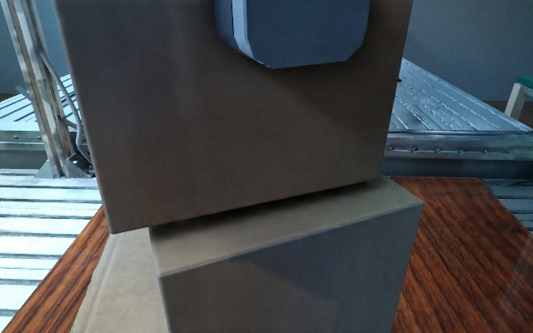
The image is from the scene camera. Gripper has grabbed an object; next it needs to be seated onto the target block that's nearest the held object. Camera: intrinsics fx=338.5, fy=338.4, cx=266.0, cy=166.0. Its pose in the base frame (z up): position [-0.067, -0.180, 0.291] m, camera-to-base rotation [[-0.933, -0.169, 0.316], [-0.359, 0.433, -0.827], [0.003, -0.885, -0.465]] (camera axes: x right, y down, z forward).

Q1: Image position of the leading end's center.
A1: [225, 149]
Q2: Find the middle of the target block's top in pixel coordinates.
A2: [258, 169]
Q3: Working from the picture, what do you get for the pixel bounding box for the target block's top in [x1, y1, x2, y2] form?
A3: [132, 120, 427, 277]
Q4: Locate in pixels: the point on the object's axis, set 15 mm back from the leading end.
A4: [223, 97]
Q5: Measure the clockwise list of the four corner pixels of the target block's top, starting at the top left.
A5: [132, 145], [304, 120], [427, 200], [155, 277]
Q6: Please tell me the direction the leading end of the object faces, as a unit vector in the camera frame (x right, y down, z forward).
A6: [-0.02, 0.89, 0.46]
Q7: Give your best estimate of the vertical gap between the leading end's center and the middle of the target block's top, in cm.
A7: 0.3
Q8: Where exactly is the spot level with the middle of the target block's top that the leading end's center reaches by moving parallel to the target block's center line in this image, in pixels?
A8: [226, 159]
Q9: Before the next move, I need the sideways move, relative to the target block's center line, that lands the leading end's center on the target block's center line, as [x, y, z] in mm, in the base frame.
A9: [-10.8, 2.1, 0.0]
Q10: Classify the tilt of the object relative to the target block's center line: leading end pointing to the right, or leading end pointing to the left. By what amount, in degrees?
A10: 1 degree left
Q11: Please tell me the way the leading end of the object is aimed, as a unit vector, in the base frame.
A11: [0.02, 0.01, -1.00]
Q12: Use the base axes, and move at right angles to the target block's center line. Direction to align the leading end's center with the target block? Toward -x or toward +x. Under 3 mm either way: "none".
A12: -x
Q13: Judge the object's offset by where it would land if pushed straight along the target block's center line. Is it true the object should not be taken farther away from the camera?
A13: Yes
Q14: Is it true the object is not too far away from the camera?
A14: No
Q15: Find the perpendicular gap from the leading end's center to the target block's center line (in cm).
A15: 1.1
